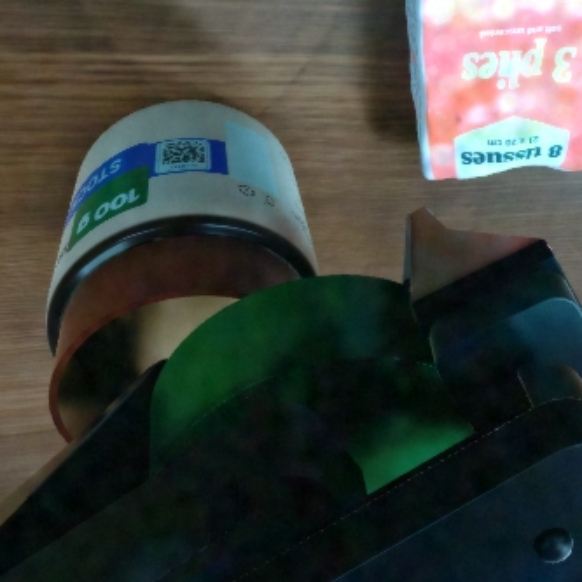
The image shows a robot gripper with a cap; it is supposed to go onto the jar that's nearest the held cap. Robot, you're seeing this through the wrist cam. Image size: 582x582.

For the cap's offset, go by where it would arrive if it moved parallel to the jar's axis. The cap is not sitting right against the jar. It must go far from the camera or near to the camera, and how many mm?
Far from the camera, by 6.4 mm.
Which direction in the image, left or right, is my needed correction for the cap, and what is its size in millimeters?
Left, 26.1 mm
